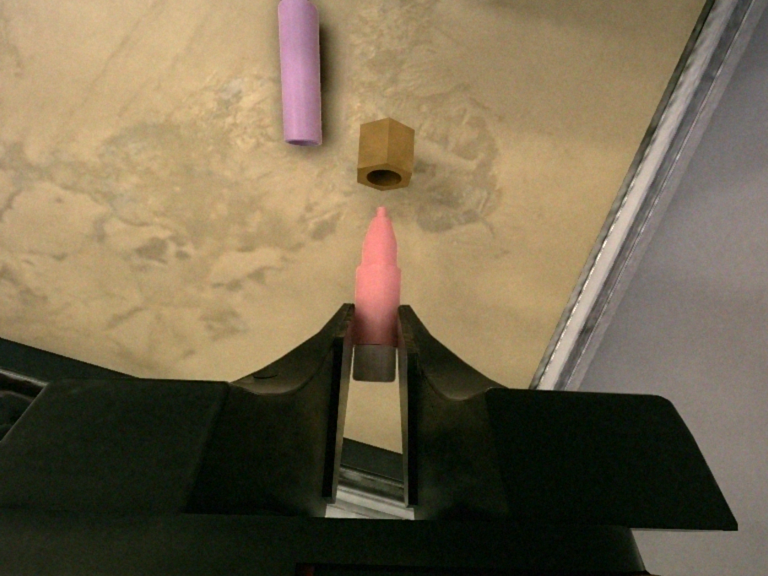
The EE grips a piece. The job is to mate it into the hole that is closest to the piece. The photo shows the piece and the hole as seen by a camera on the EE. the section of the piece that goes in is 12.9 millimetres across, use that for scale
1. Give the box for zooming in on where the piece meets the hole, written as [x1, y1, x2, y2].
[290, 140, 480, 330]
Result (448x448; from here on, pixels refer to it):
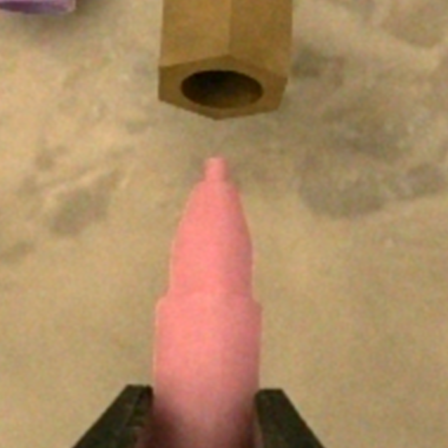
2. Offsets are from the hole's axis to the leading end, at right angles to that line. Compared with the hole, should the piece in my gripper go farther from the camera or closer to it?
It should go farther from the camera.
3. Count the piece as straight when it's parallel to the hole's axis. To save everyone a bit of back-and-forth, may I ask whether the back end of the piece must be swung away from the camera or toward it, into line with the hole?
Away
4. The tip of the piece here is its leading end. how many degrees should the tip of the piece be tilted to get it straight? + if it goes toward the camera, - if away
+5°
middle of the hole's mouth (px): [221, 90]
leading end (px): [217, 157]
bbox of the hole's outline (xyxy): [180, 69, 263, 108]
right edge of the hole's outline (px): [263, 92]
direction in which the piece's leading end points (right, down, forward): [0.04, -0.97, 0.24]
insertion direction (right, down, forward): [0.05, -0.99, 0.15]
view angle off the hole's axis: 64°
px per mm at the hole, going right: 4.8
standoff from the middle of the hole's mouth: 1.7 cm
